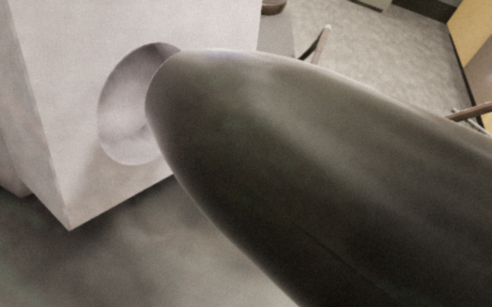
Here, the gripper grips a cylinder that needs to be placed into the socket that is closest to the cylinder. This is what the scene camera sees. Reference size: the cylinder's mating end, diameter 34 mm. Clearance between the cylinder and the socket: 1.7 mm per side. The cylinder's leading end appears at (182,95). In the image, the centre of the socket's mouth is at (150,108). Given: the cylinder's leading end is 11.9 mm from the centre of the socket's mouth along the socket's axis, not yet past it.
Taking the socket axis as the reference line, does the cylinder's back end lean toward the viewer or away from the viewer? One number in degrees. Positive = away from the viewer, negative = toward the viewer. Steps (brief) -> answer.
Leading end at (182,95)
50 mm back along its center line: (338,200)
If it were straight, that would be at (355,187)
The difference has a component of 6.2 px toward the viewer
At about 1.38 px/mm, that's 6.2 / 1.38 = 4.5 mm
Its back end leans asin(4.5 / 50) = 5° that way, so its leading end points away from the viewer
Final answer: -5
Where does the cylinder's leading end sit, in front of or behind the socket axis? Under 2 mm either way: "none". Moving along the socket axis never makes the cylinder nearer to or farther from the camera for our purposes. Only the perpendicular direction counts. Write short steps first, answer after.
Leading end at (182,95), socket at (150,108)
Gap along the axis ≈ 11.9 mm
Pushed straight in, it lands at (154,80)
Its miss has a component of 9.3 px toward the viewer
Scale that way ≈ 2.53 px/mm
Offset = 9.3 / 2.53 = 3.7 mm
Final answer: In front
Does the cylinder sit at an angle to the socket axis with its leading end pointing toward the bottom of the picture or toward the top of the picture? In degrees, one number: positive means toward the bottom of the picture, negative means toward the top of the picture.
-4
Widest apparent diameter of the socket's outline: 129 px
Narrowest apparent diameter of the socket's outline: 92 px
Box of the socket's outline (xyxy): [95, 42, 195, 165]
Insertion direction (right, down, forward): [-0.68, -0.48, 0.55]
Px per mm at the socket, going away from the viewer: 2.4
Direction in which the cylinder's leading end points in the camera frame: [-0.59, -0.53, 0.61]
